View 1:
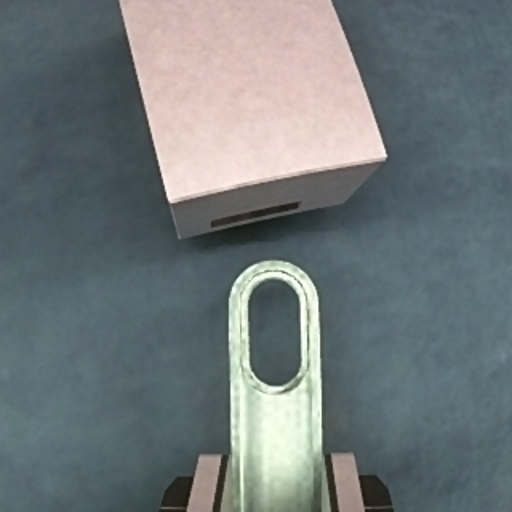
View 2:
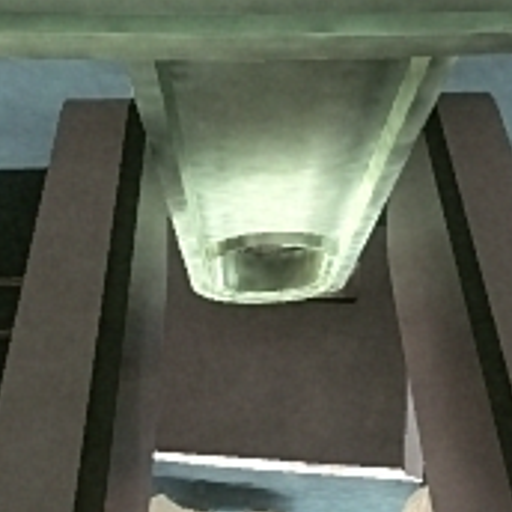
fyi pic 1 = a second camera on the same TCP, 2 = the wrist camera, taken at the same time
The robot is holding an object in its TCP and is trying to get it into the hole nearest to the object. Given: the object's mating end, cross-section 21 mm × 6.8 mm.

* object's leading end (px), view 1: [272, 261]
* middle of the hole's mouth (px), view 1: [256, 214]
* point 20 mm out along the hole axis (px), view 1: [276, 294]
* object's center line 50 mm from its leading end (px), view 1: [276, 473]
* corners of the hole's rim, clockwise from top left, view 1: [210, 220], [303, 200], [297, 208], [210, 228]
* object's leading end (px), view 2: [268, 279]
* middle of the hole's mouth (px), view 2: [289, 274]
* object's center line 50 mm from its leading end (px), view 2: [280, 157]
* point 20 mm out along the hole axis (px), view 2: [263, 241]
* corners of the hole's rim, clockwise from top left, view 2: [222, 245], [361, 252], [358, 304], [216, 296]
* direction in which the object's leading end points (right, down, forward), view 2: [-0.12, 0.43, 0.90]
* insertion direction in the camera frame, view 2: [0.10, 0.42, 0.90]
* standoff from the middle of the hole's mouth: 13 mm
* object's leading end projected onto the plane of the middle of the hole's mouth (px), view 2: [284, 297]
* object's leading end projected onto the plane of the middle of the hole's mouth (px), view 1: [258, 210]
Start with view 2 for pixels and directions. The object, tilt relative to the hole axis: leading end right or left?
left
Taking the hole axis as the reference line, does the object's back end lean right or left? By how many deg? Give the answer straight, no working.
right, 12°
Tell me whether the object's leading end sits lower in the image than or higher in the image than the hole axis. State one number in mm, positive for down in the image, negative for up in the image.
+3
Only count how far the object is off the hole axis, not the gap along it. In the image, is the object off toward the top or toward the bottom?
Bottom
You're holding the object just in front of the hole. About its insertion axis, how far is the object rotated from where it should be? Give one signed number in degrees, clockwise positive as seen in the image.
-8°
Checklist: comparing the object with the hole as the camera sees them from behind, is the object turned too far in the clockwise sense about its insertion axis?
No
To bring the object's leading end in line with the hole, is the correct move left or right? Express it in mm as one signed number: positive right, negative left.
+1
